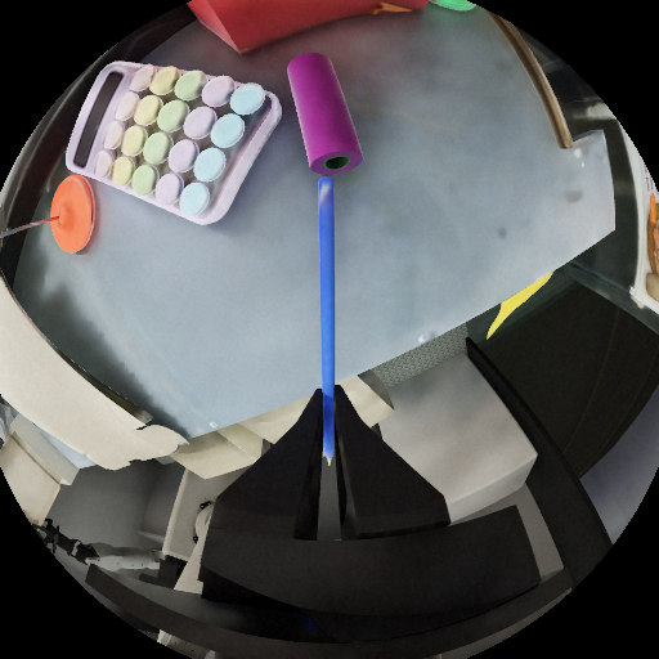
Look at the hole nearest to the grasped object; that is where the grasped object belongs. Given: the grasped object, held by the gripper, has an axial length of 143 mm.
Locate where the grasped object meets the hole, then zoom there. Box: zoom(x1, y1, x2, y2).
zoom(230, 100, 380, 250)
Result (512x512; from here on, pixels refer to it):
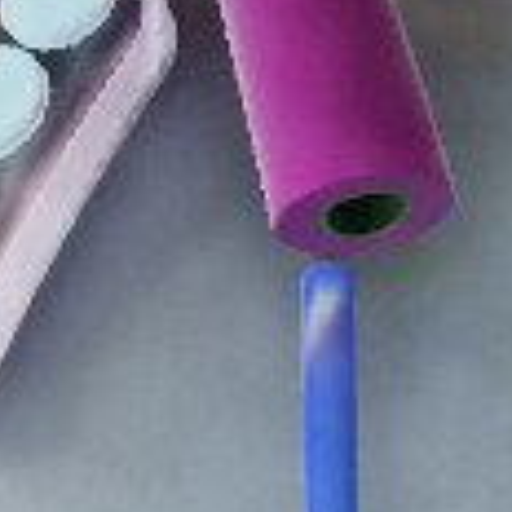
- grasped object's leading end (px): (328, 262)
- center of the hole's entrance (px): (365, 215)
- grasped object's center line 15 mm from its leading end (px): (330, 395)
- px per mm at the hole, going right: 8.9
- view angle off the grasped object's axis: 75°
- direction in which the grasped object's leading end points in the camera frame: [-0.01, -0.94, -0.35]
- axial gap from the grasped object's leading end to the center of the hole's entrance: 7 mm
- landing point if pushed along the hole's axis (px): (316, 210)
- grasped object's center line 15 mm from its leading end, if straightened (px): (358, 388)

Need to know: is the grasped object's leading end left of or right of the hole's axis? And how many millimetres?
5 mm left

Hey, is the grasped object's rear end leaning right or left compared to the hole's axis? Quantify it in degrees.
12° left

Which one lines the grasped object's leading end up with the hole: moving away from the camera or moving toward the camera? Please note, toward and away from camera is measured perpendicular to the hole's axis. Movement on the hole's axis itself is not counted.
away

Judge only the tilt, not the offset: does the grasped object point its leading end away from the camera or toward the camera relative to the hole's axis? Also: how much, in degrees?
7° toward
